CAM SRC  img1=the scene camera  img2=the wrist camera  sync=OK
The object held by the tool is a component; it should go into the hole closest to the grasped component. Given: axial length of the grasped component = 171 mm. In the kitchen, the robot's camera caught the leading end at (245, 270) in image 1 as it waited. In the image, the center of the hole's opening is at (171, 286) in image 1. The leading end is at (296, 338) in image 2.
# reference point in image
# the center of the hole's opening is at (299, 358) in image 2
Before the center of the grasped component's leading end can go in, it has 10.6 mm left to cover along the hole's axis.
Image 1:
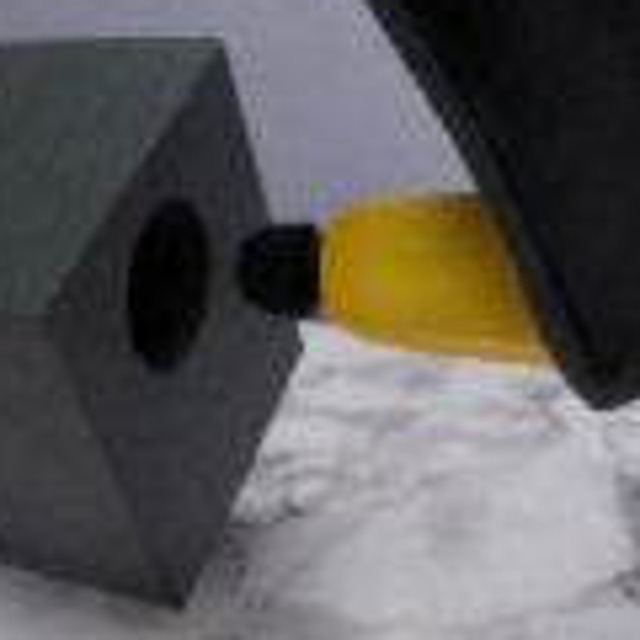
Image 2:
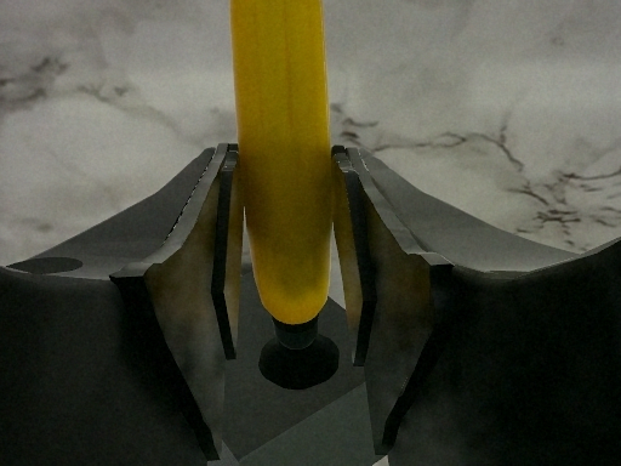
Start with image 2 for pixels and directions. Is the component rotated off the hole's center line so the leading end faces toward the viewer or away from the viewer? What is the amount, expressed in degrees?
5.2° away

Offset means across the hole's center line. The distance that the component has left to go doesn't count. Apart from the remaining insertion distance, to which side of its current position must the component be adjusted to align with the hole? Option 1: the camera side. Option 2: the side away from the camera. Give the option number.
2

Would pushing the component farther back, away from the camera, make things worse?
No

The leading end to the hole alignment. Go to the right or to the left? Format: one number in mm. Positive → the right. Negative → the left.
+0.2

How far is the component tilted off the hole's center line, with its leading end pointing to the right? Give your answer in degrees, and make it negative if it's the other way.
-0.6
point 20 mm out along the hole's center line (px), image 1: (313, 303)
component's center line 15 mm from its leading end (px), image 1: (356, 272)
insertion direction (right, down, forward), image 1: [-0.87, -0.17, 0.47]
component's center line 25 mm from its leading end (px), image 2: (292, 270)
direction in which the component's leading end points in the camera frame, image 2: [0.03, 0.79, 0.61]
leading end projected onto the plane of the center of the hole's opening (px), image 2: (299, 366)
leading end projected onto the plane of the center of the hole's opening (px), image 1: (172, 262)

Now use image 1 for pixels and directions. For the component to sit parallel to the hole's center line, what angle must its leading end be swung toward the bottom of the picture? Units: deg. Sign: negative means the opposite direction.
-4.9

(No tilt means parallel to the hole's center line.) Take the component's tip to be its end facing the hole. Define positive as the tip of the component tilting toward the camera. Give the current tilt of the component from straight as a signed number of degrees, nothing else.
-1.9

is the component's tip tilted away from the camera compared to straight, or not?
yes
